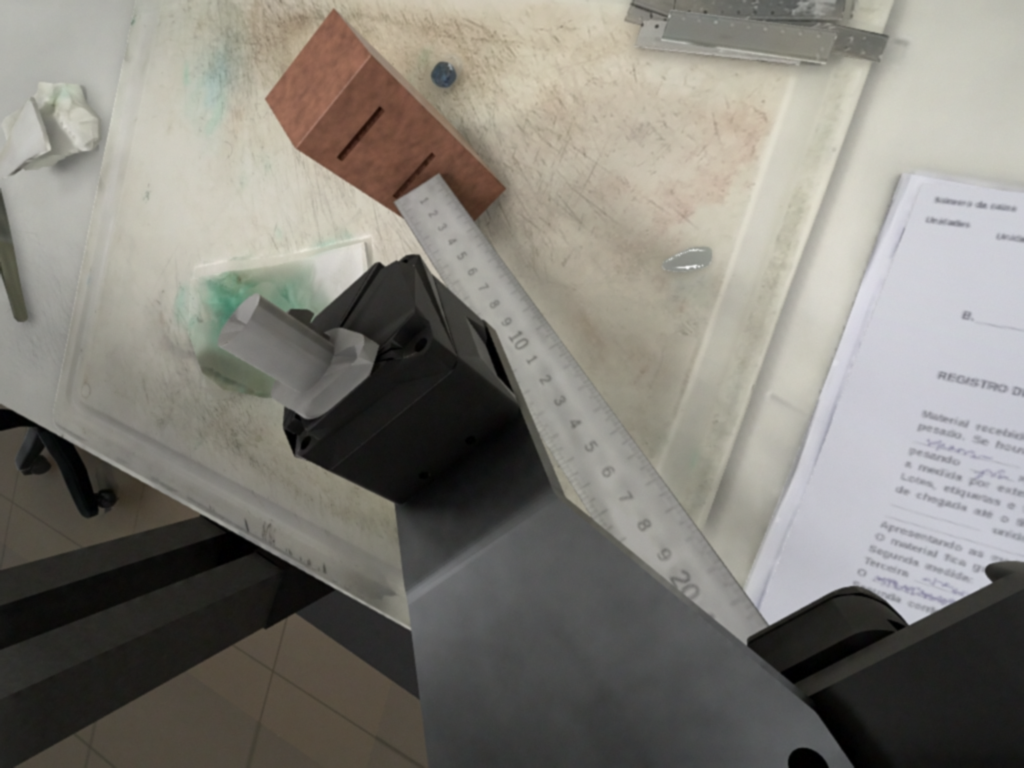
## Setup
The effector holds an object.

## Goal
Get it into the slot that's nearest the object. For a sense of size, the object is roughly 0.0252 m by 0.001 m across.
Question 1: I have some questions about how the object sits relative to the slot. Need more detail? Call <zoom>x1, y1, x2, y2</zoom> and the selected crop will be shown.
<zoom>340, 120, 550, 330</zoom>
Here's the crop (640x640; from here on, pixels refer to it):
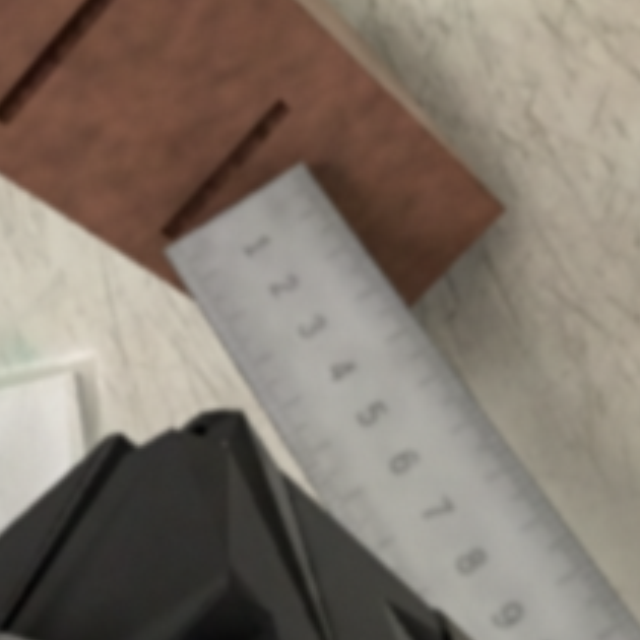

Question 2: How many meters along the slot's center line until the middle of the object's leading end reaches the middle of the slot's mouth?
0.0068 m

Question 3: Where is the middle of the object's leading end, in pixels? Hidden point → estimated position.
[233, 208]

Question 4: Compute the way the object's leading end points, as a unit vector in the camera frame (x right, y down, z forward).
[-0.47, -0.75, 0.47]

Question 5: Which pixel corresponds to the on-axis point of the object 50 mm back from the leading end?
[374, 415]

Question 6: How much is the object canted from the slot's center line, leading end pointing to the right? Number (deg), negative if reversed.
1

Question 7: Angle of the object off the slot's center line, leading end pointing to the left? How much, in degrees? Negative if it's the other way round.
-1

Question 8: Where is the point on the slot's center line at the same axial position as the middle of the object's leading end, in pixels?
[244, 197]

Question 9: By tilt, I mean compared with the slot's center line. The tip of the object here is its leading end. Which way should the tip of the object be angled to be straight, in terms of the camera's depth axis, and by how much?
Toward the camera, 5°

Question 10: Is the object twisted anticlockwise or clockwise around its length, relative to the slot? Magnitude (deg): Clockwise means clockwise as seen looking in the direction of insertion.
clockwise, 18°

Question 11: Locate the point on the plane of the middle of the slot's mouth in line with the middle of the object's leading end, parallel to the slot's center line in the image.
[213, 181]

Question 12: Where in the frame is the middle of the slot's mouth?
[225, 171]

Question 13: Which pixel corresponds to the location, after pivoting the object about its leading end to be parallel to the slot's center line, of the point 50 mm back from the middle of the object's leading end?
[392, 426]
